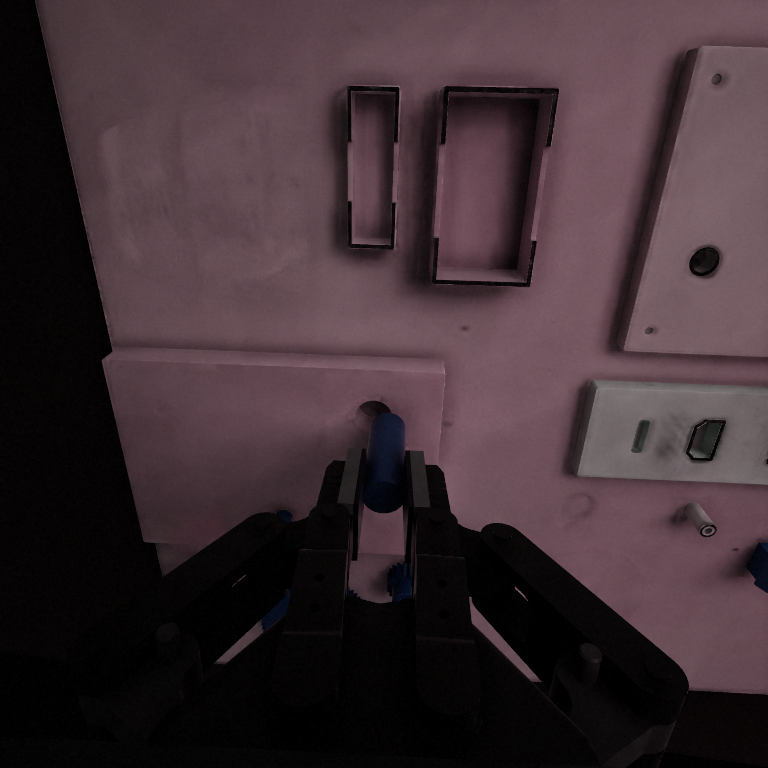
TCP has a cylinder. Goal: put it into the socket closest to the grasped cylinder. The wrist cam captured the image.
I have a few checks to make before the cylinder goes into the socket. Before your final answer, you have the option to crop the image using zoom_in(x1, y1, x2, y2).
zoom_in(310, 370, 460, 520)
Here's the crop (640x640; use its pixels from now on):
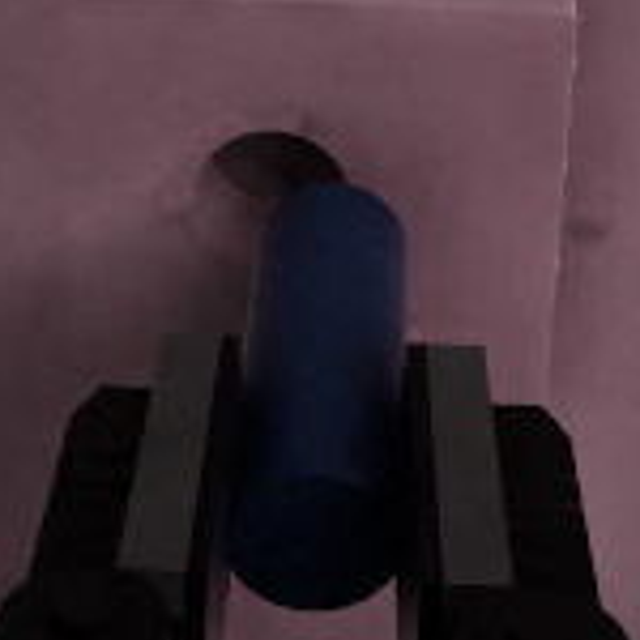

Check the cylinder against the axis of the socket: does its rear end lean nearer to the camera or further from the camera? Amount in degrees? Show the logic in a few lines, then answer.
Leading end at [332, 244]
30 mm back along its center line: [321, 412]
If it were straight, that would be at [321, 414]
The difference has a component of 1.6 px nearer to the camera
At about 9.2 px/mm, that's 1.6 / 9.2 = 0.2 mm
Its rear end leans asin(0.2 / 30) = 0° that way
Answer: 0°

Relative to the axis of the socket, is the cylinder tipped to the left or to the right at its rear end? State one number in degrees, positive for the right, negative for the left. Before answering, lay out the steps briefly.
Leading end at [332, 244]
30 mm back along its center line: [321, 412]
If it were straight, that would be at [321, 414]
The difference has a component of 0.5 px to the right
At about 11.09 px/mm, that's 0.5 / 11.09 = 0.0 mm
Its rear end leans asin(0.0 / 30) = 0° that way
Answer: 0
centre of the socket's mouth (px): [271, 201]
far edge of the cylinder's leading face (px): [326, 308]
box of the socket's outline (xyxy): [195, 133, 348, 267]
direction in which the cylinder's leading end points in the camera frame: [0.04, -0.43, 0.90]
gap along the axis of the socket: 5.3 mm
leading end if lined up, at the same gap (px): [268, 226]
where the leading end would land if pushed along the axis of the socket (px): [334, 218]
